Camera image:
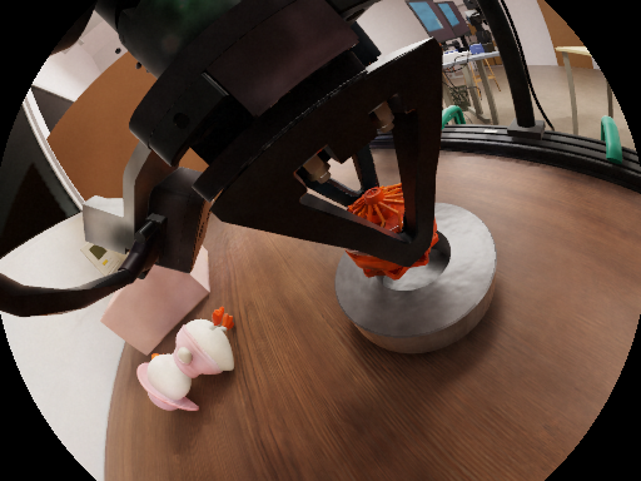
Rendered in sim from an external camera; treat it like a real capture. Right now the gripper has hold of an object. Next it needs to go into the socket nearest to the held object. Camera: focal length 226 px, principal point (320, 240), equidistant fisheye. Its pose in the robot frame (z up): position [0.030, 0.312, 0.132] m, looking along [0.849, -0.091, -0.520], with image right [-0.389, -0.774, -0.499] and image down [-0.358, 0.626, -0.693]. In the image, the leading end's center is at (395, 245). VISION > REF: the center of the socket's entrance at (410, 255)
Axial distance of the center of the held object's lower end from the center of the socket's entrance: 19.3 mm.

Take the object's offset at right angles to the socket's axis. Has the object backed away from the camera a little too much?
No
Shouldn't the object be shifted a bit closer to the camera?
No
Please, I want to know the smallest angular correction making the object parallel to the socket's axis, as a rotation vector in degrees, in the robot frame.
[-1, 0, 0]
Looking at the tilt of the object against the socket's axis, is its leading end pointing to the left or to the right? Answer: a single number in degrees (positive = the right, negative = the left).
-1
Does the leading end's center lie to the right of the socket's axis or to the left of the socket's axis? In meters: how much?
Left, 0.006 m
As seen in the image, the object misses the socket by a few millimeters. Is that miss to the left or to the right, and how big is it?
To the left, 6 mm
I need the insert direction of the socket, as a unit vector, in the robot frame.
[0.00, 0.00, -1.00]
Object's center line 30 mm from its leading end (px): (376, 202)
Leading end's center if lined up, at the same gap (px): (402, 233)
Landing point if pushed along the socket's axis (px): (404, 266)
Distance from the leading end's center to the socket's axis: 0.009 m
